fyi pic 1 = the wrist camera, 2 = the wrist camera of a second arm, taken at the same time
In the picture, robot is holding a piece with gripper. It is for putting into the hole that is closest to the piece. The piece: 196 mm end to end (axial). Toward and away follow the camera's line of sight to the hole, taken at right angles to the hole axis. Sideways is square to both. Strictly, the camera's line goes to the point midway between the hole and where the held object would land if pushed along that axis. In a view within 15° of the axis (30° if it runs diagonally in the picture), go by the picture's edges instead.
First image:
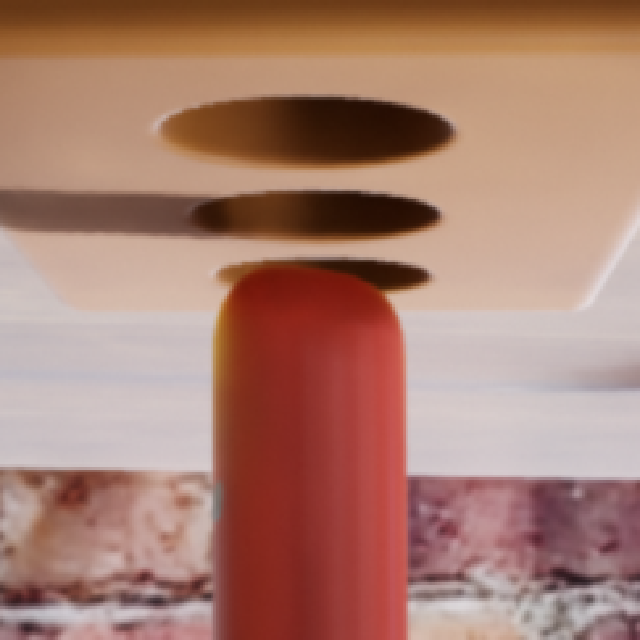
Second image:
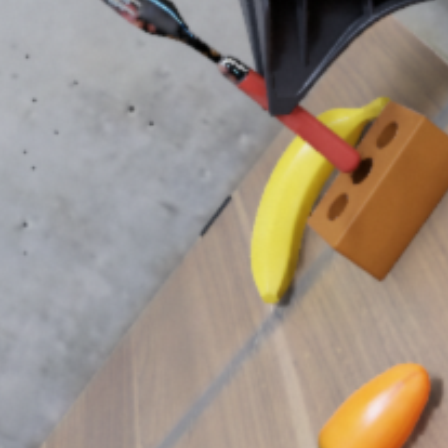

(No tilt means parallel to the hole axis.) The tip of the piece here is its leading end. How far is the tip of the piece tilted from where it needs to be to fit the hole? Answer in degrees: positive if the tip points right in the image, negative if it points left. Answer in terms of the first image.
+4°

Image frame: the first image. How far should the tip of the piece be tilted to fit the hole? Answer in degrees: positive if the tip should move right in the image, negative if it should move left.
-4°

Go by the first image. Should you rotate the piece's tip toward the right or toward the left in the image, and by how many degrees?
Toward the left, 4°

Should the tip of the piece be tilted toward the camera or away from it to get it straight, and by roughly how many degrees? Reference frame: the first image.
Toward the camera, 5°
